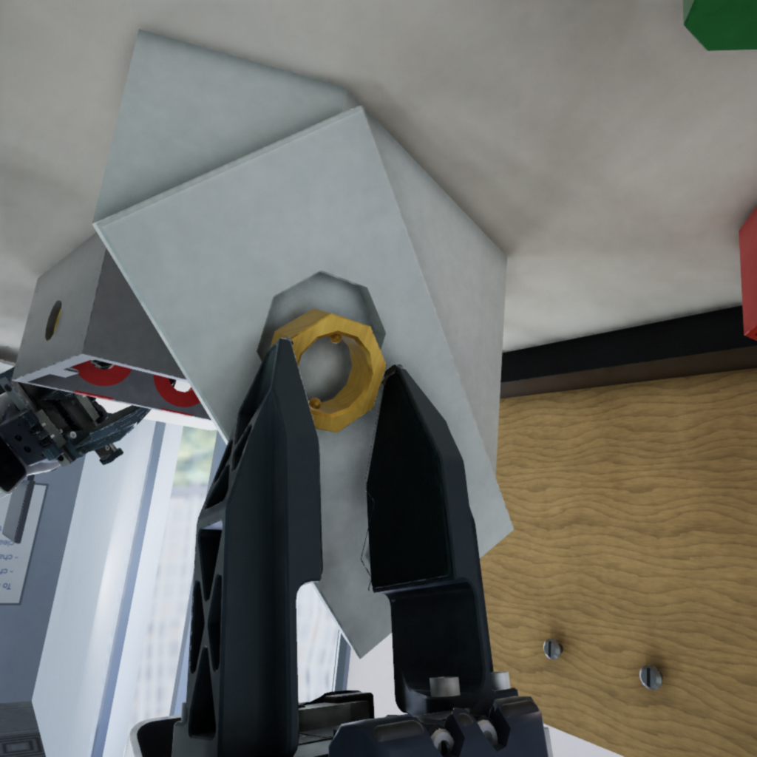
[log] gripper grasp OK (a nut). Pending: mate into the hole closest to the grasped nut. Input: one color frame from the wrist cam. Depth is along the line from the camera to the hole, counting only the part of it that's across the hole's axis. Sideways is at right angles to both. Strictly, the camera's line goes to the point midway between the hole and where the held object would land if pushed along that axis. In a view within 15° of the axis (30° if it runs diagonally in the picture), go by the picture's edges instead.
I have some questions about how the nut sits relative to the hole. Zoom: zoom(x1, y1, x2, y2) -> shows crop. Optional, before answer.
zoom(180, 150, 550, 520)
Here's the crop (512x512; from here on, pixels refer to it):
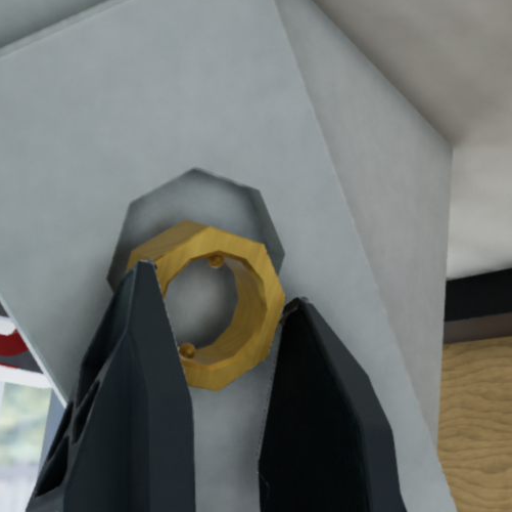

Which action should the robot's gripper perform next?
Move the nut 7 mm up in the image. Then slide it straight in.
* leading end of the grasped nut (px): (189, 299)
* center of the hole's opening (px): (201, 265)
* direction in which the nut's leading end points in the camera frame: [-0.52, -0.22, 0.82]
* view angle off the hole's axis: 27 deg
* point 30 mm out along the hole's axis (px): (283, 299)
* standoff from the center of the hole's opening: 2 mm
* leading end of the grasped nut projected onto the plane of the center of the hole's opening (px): (185, 297)
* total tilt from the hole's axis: 2 deg
